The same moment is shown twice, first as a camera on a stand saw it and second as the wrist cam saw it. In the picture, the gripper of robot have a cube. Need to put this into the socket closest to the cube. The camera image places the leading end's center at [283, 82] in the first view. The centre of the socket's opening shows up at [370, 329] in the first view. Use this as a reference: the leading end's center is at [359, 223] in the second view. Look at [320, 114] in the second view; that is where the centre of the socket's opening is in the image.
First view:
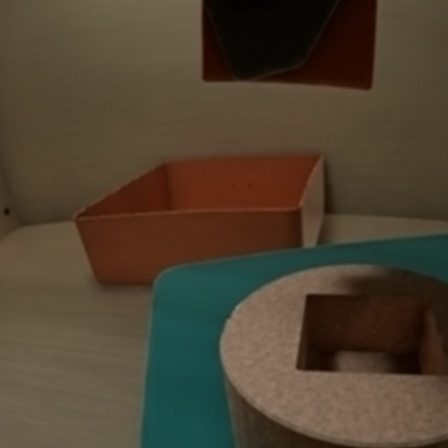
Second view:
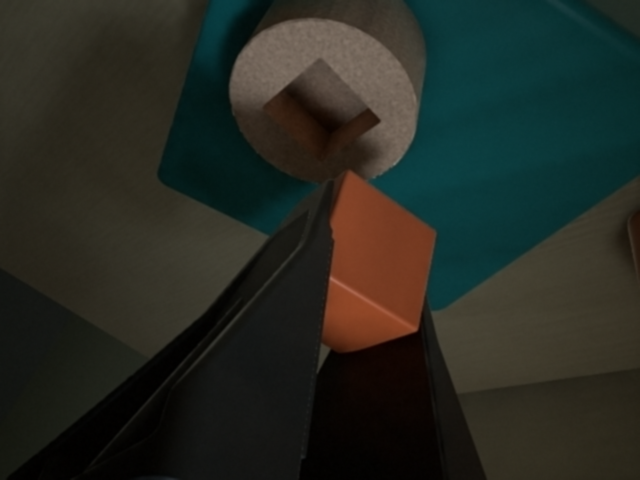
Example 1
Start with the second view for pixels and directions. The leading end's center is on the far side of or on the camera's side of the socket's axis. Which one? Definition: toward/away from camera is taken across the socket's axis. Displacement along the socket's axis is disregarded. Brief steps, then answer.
The second view: leading end at [359, 223], socket at [320, 114]
The first view: leading end at [283, 82], socket at [370, 329]
Let g be the gap along the axis, d the offset away from the second view's camera, and s the offset to the right in the second view
s ≈ 20.8 mm
In the second view it looks 22.7 mm out along the axis: 0.59 g + 0.8 d - 0.08 s = 22.7
In the first view it looks -18.8 mm across the axis (right is positive): 0.78 d - 0.62 s = -18.8
Solving: g = 51.6 mm, d = -7.6 mm
=> Camera's side

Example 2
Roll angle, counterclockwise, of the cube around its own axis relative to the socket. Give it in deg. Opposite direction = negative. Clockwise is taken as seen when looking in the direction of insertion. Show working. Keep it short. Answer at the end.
Across its leading end, its midline runs from [315, 193] to [400, 250]
Matched to the socket, that would run from [320, 190] to [393, 253]
So it's rolled about 9° counterclockwise
=> 9

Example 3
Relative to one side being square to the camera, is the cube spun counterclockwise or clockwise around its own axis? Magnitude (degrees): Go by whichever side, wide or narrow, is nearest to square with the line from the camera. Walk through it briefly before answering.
Across its leading end, its midline runs from [315, 193] to [400, 250]
Square to the camera, that would run from [306, 207] to [411, 239]
So it's rolled about 27° clockwise
=> Clockwise, 27°

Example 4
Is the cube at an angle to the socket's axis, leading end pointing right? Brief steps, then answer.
Leading end at [359, 223]
20 mm back along its center line: [340, 285]
If it were straight, that would be at [345, 281]
The difference has a component of 3.5 px left
At about 4.08 px/mm, that's 3.5 / 4.08 = 0.9 mm
Its tail end leans asin(0.9 / 20) = 3° that way, so its leading end points right
=> Yes

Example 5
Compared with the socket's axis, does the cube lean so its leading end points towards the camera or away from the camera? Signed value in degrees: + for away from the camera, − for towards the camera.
-6

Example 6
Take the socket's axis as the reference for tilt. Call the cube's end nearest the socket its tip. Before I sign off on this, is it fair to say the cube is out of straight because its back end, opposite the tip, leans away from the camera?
Yes
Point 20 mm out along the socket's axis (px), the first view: [375, 244]
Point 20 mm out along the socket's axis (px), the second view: [306, 150]
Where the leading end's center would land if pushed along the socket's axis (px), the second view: [384, 114]
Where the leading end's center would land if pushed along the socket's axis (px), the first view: [296, 296]
